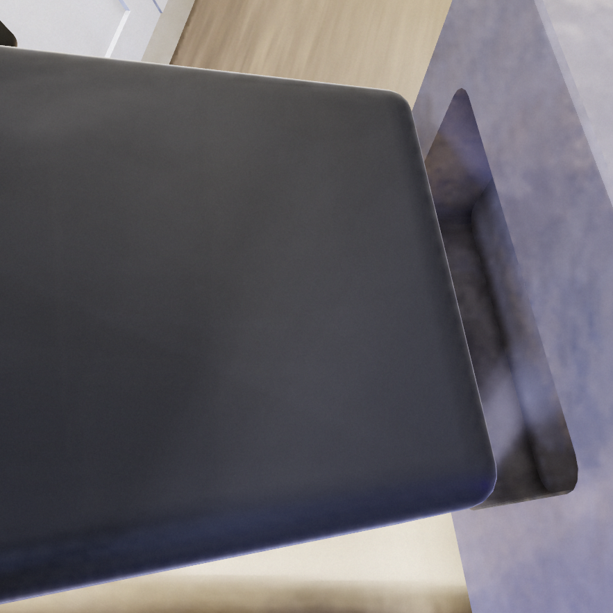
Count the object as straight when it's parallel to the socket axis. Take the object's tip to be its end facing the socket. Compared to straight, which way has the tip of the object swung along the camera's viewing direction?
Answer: Away from the camera
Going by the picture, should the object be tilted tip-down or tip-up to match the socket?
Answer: tip-up
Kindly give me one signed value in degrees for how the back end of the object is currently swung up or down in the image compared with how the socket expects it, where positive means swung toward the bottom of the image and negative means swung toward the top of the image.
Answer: -2.0°
